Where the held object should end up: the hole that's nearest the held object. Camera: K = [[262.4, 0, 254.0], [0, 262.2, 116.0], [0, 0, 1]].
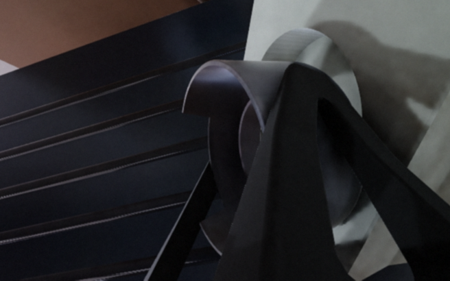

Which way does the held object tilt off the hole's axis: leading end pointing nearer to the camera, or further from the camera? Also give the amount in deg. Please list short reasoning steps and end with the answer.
Leading end at (291, 145)
30 mm back along its center line: (230, 156)
If it were straight, that would be at (227, 155)
The difference has a component of 2.3 px nearer to the camera
At about 1.09 px/mm, that's 2.3 / 1.09 = 2.1 mm
Its tail end leans asin(2.1 / 30) = 4° that way, so its leading end points further from the camera
=> Further, 4°

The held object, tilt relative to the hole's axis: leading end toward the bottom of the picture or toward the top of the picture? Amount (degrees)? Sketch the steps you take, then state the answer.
Leading end at (291, 145)
30 mm back along its center line: (230, 156)
If it were straight, that would be at (227, 155)
The difference has a component of 1.4 px toward the bottom of the picture
At about 2.7 px/mm, that's 1.4 / 2.7 = 0.5 mm
Its tail end leans asin(0.5 / 30) = 1° that way, so its leading end points toward the top of the picture
=> Up, 1°

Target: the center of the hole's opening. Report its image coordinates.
(291, 114)

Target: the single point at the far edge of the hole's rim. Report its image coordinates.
(252, 121)

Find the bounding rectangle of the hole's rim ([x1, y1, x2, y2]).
[251, 28, 362, 198]

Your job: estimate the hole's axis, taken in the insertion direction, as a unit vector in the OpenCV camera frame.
[0.87, -0.06, 0.50]

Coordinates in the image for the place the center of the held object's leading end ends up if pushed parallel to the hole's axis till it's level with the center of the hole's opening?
(298, 144)

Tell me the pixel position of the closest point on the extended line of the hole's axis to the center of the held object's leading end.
(285, 114)

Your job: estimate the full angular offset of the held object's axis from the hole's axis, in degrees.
4°
